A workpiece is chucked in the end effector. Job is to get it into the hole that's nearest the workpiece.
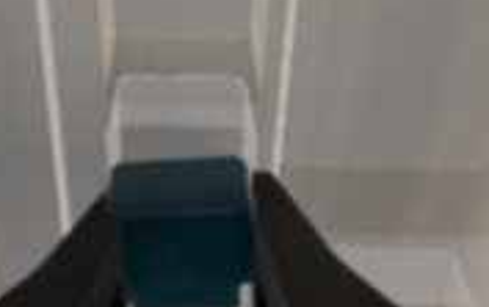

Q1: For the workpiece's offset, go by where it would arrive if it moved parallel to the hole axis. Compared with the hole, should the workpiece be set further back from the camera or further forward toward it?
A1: Further forward

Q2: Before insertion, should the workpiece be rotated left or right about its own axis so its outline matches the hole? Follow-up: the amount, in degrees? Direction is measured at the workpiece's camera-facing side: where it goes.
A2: right, 7 degrees

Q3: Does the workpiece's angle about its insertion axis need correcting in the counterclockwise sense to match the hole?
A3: No.

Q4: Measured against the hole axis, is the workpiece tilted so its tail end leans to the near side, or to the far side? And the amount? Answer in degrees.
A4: far side, 2 degrees

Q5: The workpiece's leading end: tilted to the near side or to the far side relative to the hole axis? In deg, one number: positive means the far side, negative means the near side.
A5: -2

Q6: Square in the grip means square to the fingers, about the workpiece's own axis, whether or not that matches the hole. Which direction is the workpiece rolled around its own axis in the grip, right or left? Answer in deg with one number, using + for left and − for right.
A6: 5

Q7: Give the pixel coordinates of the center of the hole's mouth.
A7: (180, 180)

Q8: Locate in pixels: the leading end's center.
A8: (184, 195)

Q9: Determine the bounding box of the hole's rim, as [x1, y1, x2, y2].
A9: [104, 125, 259, 230]

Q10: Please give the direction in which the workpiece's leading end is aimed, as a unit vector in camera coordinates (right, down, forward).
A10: [0.06, -0.63, 0.78]

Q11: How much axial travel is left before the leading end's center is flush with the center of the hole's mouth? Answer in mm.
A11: 1 mm

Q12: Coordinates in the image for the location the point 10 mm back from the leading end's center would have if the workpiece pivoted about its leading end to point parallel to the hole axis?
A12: (184, 251)

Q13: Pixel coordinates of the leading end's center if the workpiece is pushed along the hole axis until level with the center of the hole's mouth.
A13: (184, 189)
